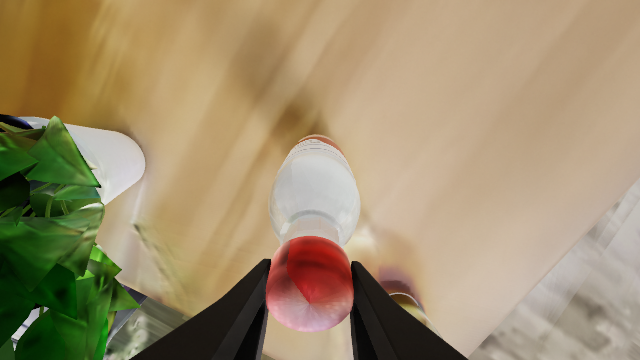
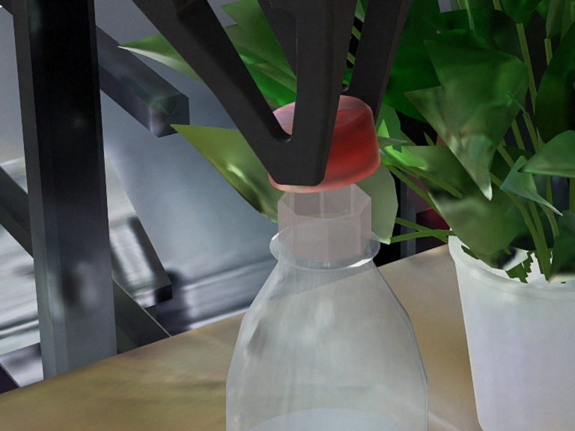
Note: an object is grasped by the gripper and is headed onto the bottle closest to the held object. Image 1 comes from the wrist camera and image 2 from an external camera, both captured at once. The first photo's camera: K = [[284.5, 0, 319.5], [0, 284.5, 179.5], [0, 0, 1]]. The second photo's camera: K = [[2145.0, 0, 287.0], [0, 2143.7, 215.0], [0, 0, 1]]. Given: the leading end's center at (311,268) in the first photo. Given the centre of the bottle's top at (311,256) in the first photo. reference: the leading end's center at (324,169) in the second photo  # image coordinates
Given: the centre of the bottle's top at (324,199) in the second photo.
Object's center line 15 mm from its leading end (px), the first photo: (310,298)
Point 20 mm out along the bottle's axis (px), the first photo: (309,284)
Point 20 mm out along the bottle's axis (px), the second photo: (323,137)
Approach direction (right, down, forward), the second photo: [0.02, 0.89, 0.46]
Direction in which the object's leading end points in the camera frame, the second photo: [0.18, 0.90, 0.39]
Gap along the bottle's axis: 10.0 mm
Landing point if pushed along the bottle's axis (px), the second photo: (325,200)
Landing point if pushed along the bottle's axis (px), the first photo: (311,255)
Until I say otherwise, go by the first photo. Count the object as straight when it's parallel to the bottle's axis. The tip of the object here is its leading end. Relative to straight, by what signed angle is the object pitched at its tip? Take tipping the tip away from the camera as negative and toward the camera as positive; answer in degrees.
+10°
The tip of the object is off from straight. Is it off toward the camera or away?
toward
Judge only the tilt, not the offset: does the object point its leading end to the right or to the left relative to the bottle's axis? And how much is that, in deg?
Left, 1 degree
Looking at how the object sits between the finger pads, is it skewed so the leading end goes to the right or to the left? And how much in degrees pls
Left, 1 degree
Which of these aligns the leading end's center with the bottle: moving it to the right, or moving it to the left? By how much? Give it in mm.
Left, 0.2 mm
